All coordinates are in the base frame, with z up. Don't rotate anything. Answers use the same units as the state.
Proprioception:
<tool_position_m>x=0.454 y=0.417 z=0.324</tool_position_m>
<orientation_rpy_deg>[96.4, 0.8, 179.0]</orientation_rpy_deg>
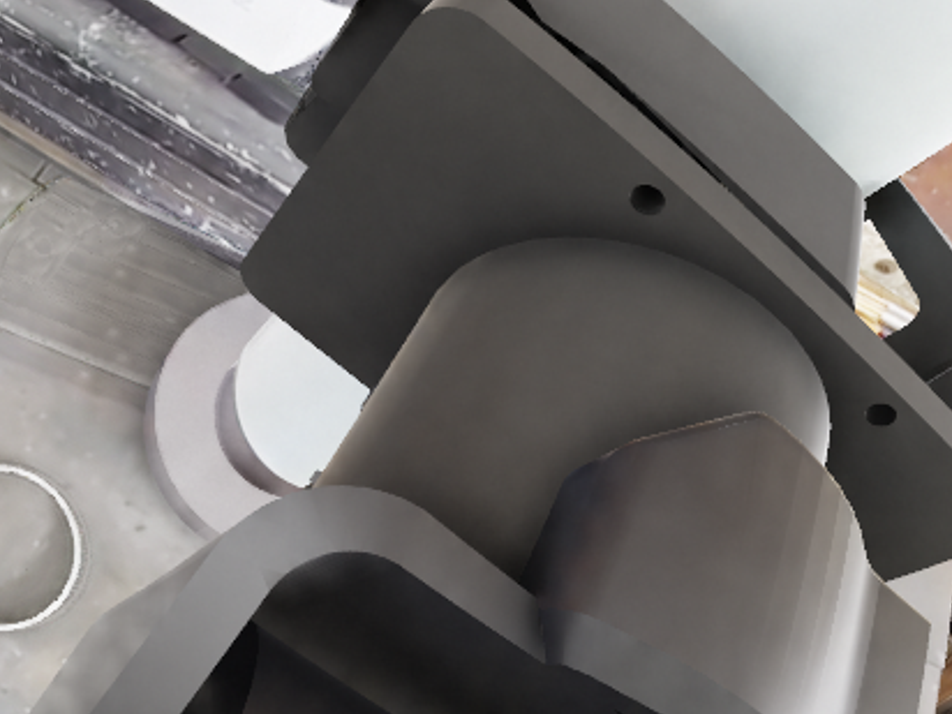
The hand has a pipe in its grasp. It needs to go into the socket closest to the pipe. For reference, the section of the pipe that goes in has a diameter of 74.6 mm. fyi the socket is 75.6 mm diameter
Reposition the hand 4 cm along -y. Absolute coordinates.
x=0.454 y=0.377 z=0.324
